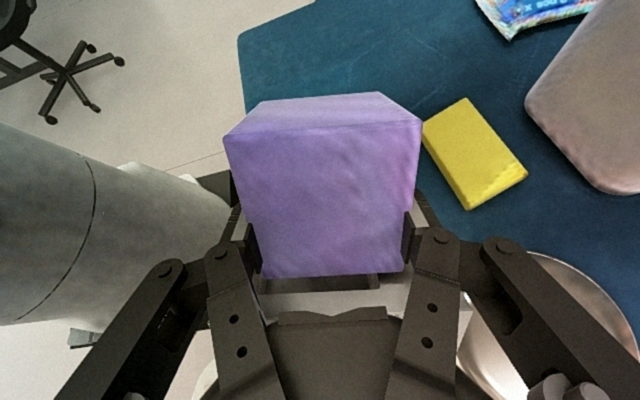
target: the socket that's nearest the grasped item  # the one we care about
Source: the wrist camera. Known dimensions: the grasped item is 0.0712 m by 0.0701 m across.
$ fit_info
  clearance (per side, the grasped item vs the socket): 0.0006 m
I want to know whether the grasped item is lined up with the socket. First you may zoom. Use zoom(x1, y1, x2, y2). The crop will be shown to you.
zoom(140, 0, 510, 370)
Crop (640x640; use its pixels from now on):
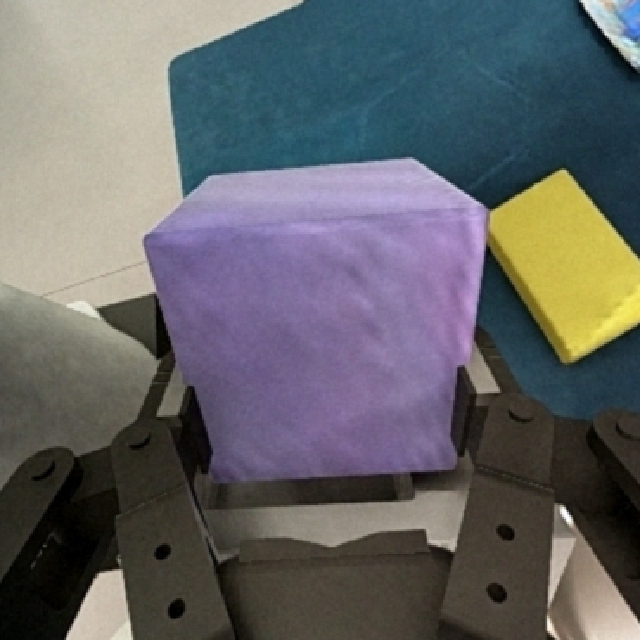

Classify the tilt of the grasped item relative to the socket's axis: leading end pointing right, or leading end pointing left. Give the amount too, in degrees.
Right, 2 degrees

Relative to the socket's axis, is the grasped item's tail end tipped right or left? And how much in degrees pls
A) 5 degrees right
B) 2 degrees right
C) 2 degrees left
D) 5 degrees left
C

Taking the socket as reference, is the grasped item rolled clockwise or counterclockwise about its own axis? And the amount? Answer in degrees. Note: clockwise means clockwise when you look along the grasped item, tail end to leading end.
Clockwise, 1 degree

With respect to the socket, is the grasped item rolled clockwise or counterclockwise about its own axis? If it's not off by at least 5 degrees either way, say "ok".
ok

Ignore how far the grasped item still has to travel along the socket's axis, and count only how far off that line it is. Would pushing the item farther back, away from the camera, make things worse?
No

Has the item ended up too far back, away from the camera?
No

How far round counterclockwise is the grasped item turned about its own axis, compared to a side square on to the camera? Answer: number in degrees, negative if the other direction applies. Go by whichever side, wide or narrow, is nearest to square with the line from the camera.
-1

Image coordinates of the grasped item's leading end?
(327, 400)

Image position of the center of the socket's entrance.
(300, 427)

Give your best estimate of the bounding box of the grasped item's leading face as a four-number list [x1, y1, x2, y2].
[210, 342, 456, 487]

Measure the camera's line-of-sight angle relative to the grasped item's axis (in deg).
51 degrees

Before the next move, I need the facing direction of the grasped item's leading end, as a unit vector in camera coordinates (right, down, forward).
[0.08, 0.85, 0.52]

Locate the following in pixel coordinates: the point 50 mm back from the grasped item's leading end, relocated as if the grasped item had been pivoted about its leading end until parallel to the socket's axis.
(321, 265)

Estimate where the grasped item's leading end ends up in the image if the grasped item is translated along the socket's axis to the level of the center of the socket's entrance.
(328, 432)
